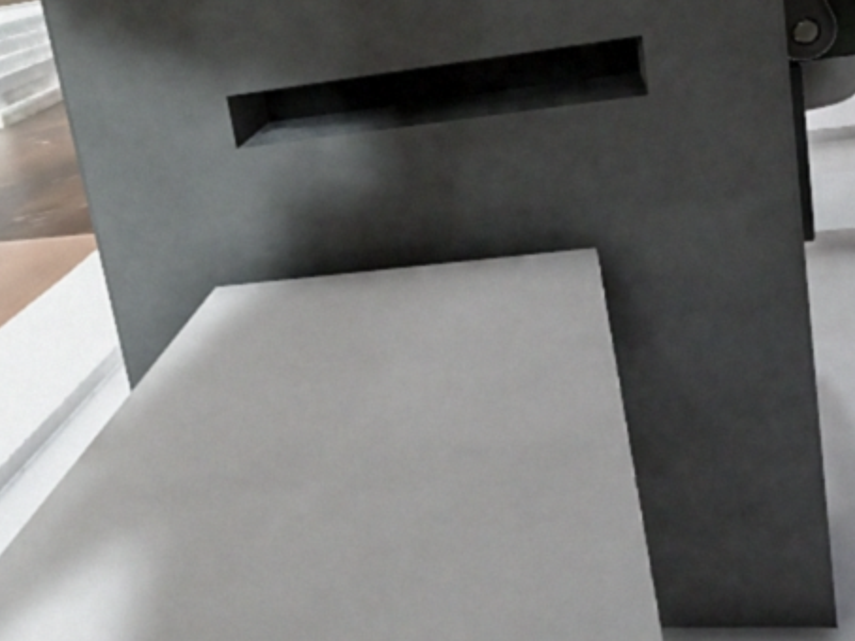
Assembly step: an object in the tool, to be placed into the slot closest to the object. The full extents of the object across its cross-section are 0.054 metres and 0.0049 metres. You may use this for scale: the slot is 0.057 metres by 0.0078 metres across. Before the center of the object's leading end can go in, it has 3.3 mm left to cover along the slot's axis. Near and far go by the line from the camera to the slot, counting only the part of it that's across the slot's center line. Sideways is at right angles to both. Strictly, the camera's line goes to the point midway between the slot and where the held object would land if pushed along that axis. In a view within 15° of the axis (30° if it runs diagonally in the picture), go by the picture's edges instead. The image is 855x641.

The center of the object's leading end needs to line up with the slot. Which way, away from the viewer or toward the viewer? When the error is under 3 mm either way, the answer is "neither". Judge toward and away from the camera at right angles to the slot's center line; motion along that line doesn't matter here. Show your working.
Leading end at [400, 284], slot at [427, 95]
Gap along the axis ≈ 3.3 mm
Pushed straight in, it lands at [403, 276]
Its miss has a component of 172.8 px away from the viewer
Scale that way ≈ 6.83 px/mm
Offset = 172.8 / 6.83 = 25.3 mm
Answer: Toward

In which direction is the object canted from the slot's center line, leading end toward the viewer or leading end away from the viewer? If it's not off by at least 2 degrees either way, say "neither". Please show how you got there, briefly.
Leading end at [400, 284]
50 mm back along its center line: [338, 463]
If it were straight, that would be at [324, 467]
The difference has a component of 9.9 px toward the viewer
At about 8.98 px/mm, that's 9.9 / 8.98 = 1.1 mm
Its back end leans asin(1.1 / 50) = 1° that way, so its leading end points away from the viewer
Answer: neither

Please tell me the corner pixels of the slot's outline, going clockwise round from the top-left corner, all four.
[226, 96], [642, 35], [648, 94], [236, 149]

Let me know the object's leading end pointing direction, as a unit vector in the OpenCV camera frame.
[0.21, -0.24, 0.95]

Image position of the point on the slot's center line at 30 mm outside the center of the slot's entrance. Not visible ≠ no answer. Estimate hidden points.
[394, 147]
